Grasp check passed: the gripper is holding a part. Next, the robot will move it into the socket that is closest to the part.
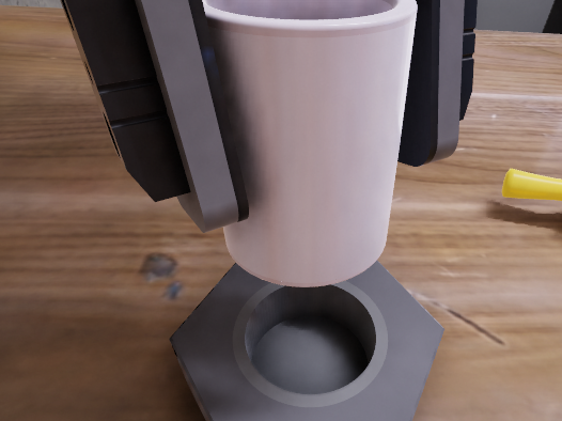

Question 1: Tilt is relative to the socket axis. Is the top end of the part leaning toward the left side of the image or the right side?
Left side
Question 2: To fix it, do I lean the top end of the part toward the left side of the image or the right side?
Right side
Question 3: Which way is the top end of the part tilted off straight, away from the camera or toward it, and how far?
Away from the camera, 6 degrees
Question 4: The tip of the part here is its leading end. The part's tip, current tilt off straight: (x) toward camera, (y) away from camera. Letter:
x
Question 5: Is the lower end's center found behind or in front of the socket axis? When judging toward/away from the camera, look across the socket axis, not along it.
Behind
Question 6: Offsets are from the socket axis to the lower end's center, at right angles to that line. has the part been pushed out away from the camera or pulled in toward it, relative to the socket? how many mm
pushed out away from the camera, 2.7 mm
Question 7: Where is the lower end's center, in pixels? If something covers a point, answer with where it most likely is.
[306, 232]
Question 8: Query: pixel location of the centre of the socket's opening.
[311, 332]
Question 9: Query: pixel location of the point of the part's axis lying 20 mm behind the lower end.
[305, 145]
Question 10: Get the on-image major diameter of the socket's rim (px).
131 px
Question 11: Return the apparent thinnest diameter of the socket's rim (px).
112 px
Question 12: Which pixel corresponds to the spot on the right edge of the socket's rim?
[375, 333]
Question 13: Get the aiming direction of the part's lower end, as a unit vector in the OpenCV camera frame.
[-0.02, 0.76, 0.65]
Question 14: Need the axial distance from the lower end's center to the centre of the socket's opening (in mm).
34.8 mm
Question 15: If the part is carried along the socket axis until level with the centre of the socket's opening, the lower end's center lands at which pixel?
[305, 323]
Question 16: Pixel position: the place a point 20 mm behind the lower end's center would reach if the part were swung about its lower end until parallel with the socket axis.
[308, 152]
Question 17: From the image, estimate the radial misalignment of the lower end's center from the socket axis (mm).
3.2 mm
